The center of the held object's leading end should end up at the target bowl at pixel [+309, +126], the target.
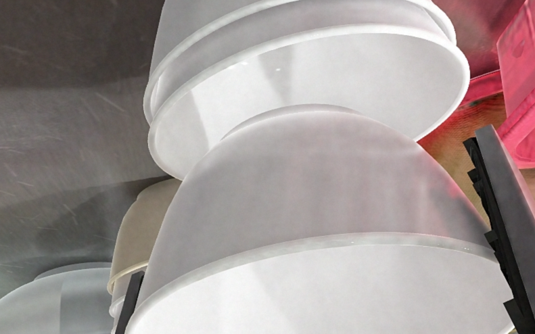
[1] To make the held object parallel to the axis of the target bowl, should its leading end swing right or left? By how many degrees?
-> 4° left
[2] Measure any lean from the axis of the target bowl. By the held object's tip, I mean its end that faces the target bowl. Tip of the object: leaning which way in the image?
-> Right
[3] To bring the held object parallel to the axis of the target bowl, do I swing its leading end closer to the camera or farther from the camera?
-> Closer
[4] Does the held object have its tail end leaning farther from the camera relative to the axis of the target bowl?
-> No
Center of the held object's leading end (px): [299, 161]
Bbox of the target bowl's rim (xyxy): [155, 33, 464, 188]
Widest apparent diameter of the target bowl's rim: 315 px
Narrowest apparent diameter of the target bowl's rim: 136 px
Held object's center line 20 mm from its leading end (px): [309, 224]
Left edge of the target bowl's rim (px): [161, 163]
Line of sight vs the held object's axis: 55°
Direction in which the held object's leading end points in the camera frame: [-0.08, -0.77, 0.63]
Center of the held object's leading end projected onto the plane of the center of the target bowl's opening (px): [291, 131]
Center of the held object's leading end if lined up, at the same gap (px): [318, 156]
